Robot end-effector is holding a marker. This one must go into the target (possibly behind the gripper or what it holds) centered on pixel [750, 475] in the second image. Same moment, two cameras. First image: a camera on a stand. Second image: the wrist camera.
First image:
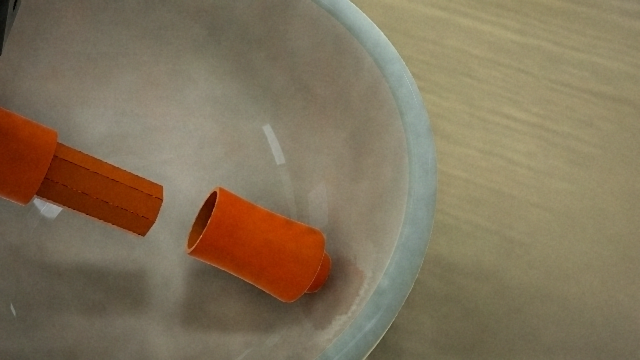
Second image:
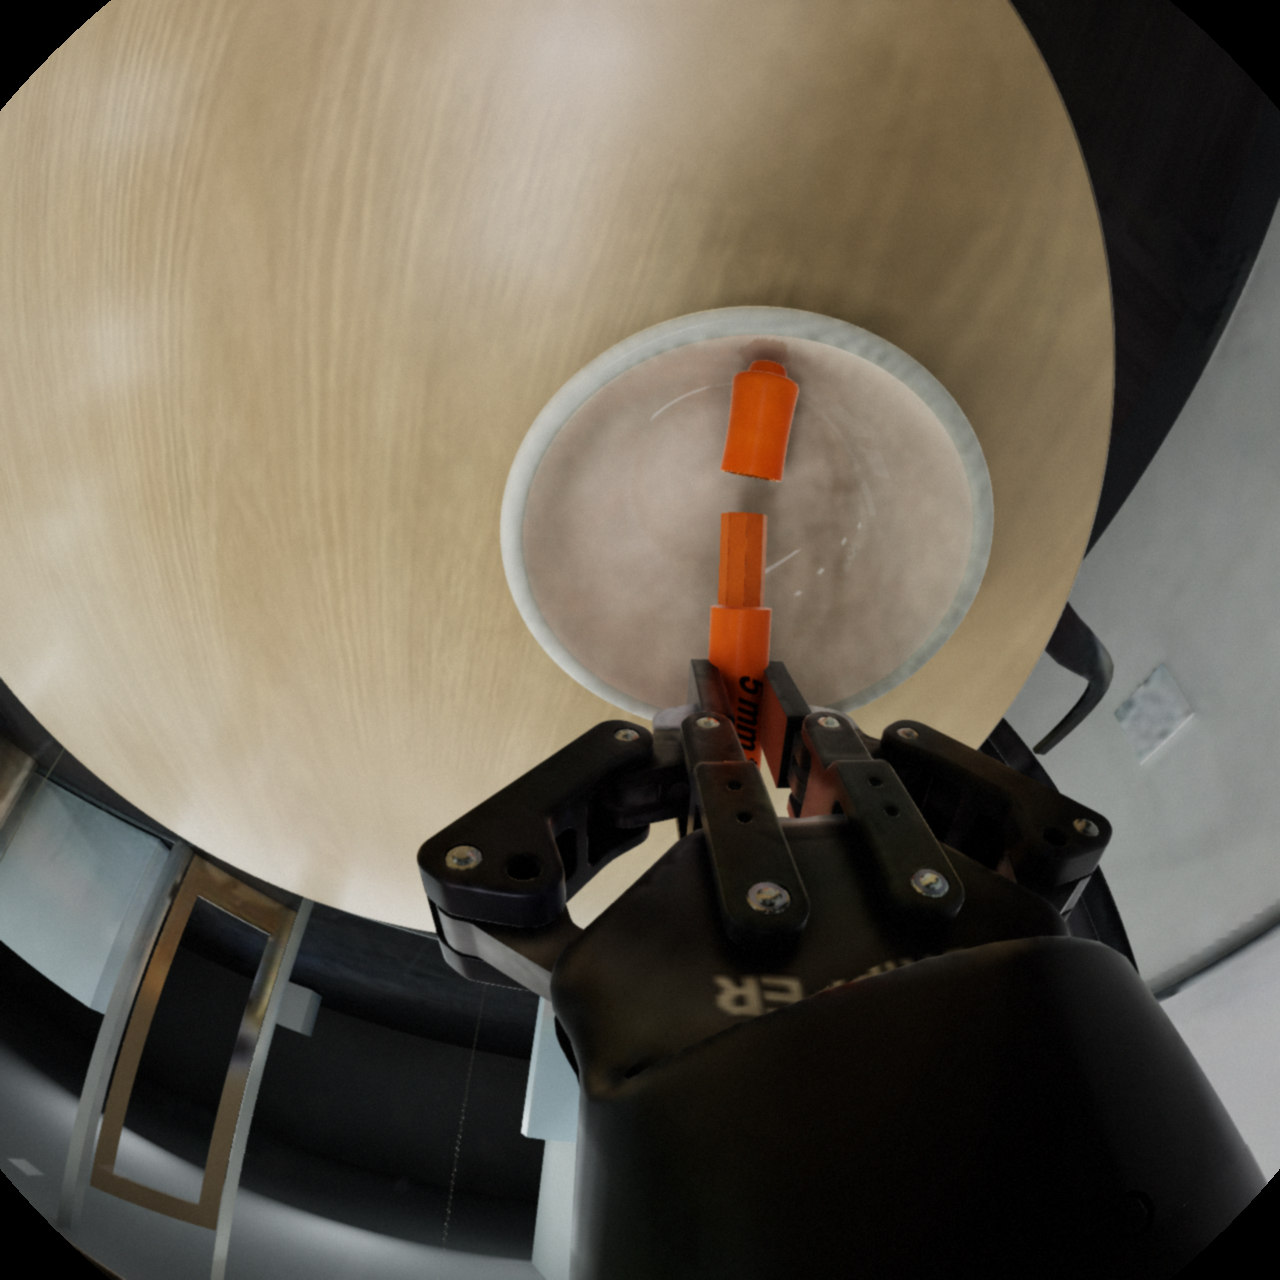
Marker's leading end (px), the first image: [149, 211]
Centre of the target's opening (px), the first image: [202, 219]
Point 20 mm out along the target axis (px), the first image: [123, 183]
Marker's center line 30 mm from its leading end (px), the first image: [26, 162]
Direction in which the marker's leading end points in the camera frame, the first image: [0.80, 0.37, 0.46]
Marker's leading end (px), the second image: [744, 514]
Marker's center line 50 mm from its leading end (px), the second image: [736, 684]
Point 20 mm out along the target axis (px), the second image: [738, 545]
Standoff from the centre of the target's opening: 0.0112 m
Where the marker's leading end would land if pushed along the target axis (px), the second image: [750, 476]
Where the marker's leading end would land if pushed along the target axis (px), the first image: [193, 231]
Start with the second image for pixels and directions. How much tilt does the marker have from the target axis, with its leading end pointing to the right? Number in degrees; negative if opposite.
-9
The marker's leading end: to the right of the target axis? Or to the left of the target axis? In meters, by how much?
0.0000 m
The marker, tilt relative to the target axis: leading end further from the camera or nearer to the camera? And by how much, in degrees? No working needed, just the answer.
Further, 7 degrees
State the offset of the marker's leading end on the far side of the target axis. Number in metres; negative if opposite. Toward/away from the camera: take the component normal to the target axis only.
0.0052
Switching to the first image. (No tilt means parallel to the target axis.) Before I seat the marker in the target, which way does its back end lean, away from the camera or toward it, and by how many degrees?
Toward the camera, by 11 degrees.
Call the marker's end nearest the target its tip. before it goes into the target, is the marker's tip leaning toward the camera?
no
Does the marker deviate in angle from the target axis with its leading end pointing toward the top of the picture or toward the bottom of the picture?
Up
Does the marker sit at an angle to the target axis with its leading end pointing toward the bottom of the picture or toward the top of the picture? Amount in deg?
Up, 3 degrees
